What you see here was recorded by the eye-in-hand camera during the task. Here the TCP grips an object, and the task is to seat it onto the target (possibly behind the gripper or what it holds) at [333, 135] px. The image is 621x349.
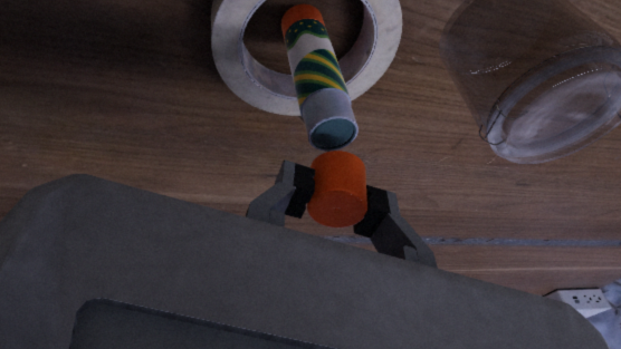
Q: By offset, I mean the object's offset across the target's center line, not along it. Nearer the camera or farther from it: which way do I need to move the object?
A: Nearer the camera.
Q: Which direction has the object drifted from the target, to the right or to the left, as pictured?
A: It has drifted to the left.
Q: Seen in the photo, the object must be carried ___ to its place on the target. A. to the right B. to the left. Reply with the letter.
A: A
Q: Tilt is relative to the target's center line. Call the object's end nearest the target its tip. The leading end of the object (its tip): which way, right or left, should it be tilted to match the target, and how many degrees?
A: Left, 12°
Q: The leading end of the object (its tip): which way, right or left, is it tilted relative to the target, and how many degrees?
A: Right, 12°
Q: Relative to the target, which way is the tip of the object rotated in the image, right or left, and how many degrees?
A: Right, 12 degrees
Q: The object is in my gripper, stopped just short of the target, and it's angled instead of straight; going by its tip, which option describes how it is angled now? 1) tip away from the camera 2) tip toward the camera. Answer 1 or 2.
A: 1
